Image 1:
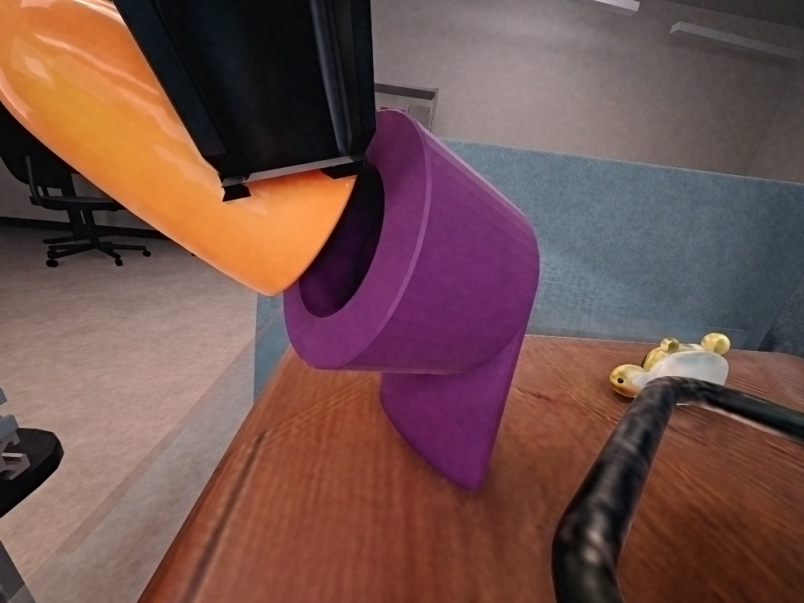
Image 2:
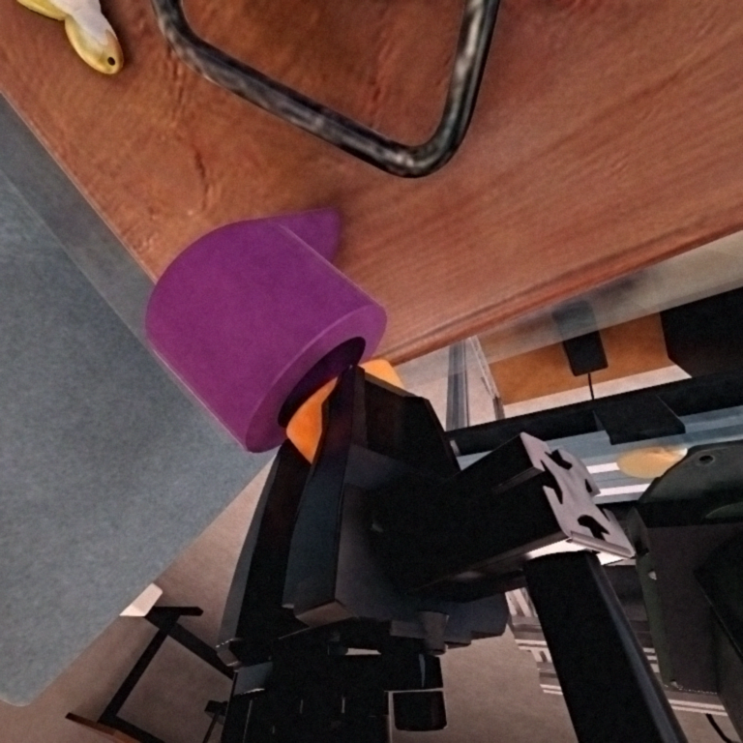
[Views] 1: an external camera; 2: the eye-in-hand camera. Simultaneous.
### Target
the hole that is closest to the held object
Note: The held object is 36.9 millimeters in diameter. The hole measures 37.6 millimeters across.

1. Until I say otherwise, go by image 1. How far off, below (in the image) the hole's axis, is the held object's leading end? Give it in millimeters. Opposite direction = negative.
-2.0

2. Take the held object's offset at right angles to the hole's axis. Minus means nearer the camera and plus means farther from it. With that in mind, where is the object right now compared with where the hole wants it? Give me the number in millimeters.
-1.5 mm

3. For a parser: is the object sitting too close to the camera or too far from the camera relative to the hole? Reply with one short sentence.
It is too close to the camera.

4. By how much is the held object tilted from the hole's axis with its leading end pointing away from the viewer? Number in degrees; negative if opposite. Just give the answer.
-5

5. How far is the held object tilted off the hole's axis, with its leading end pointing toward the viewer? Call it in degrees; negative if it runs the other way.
5

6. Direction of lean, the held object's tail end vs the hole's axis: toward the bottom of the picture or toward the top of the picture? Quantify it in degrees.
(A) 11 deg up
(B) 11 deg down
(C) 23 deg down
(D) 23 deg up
A

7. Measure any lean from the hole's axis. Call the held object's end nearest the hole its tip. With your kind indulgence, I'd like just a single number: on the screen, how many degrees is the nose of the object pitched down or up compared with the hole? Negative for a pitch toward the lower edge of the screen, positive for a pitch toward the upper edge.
-11°
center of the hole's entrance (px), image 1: [333, 238]
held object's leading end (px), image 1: [312, 220]
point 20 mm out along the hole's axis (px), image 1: [239, 203]
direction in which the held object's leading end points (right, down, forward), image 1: [0.70, 0.38, 0.61]
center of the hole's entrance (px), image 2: [325, 383]
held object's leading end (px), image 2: [337, 395]
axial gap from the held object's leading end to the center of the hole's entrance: 6.5 mm
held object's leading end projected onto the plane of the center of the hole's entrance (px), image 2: [322, 381]
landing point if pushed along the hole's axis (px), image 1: [339, 231]
